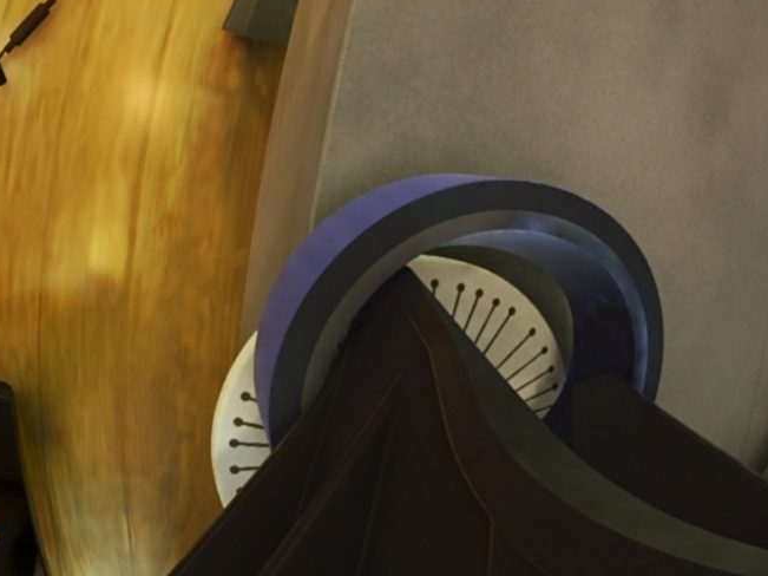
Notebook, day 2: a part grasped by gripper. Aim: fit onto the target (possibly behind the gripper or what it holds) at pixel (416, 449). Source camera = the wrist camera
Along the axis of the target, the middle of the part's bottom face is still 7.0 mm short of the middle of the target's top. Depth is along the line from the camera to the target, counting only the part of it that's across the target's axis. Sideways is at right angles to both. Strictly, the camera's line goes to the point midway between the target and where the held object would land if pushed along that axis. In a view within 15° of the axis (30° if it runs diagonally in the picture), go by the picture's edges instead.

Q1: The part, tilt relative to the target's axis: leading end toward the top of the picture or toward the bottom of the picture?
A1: up
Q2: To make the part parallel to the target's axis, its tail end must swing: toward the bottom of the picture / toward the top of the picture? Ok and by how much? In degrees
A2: up, 5°
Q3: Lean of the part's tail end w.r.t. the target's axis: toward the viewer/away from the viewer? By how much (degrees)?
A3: toward, 1°
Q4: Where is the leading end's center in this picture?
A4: [450, 365]
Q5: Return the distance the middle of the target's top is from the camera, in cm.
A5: 15.4 cm
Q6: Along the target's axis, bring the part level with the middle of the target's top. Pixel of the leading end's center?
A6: [436, 357]
